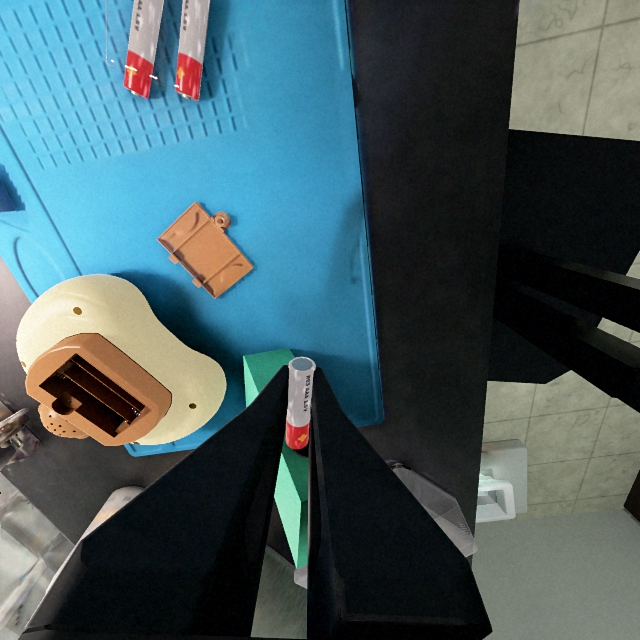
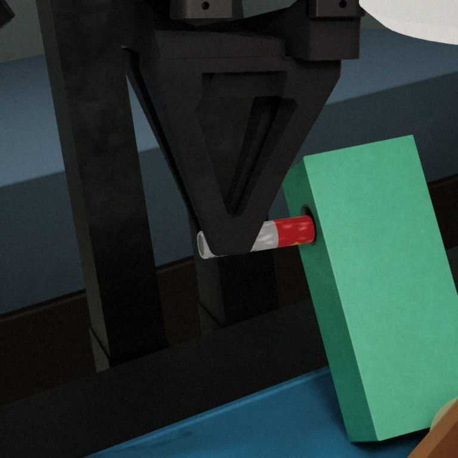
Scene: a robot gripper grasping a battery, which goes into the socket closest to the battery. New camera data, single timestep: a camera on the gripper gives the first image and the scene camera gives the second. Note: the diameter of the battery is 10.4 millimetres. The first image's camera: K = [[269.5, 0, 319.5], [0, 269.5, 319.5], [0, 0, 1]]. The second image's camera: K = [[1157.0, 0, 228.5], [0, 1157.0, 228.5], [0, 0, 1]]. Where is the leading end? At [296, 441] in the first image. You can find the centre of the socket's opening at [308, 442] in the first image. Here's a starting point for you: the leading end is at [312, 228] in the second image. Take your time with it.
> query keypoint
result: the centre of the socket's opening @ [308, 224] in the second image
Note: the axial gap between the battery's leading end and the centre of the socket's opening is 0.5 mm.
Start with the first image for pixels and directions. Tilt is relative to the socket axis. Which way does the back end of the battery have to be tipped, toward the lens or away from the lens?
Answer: Away from the lens

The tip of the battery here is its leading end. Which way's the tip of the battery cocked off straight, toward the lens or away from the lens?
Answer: Away

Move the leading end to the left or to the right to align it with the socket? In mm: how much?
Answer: 5.4 mm right

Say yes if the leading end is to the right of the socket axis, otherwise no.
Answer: no

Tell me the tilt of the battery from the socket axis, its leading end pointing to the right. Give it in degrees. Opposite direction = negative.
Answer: -1
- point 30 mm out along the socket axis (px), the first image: [312, 390]
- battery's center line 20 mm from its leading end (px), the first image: [299, 409]
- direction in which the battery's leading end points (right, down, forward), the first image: [-0.09, 0.88, 0.46]
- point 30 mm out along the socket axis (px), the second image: [234, 241]
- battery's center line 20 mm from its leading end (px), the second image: [262, 235]
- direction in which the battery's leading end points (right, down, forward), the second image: [0.96, -0.14, 0.26]
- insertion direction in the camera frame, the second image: [0.94, -0.20, 0.26]
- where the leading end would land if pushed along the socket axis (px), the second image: [314, 227]
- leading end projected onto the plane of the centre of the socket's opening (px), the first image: [296, 442]
